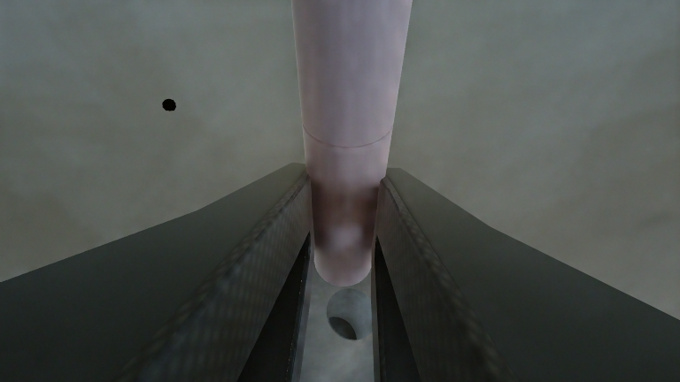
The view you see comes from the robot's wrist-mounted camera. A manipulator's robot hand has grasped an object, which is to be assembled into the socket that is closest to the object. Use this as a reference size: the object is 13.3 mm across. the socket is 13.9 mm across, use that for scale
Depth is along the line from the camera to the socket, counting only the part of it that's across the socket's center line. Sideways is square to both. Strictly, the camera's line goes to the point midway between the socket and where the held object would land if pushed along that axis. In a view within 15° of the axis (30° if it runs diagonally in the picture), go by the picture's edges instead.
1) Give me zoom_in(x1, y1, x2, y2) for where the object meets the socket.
zoom_in(190, 42, 530, 382)
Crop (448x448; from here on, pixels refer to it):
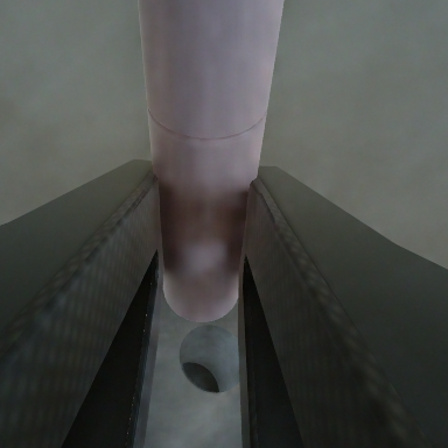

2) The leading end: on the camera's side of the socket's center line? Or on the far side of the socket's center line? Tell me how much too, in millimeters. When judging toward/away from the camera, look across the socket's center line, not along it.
far side, 1.1 mm

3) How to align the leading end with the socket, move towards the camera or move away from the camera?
towards

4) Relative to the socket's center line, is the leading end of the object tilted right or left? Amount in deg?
right, 11°

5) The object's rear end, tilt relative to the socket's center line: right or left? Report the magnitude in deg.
left, 11°

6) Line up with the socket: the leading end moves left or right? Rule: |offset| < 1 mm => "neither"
right

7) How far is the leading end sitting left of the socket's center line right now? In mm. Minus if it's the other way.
+8.1
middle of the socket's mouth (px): (212, 357)
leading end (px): (201, 288)
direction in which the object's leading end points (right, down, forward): [-0.01, 0.65, 0.76]
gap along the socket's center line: 19.1 mm
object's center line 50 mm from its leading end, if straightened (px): (313, 45)
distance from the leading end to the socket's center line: 8.1 mm
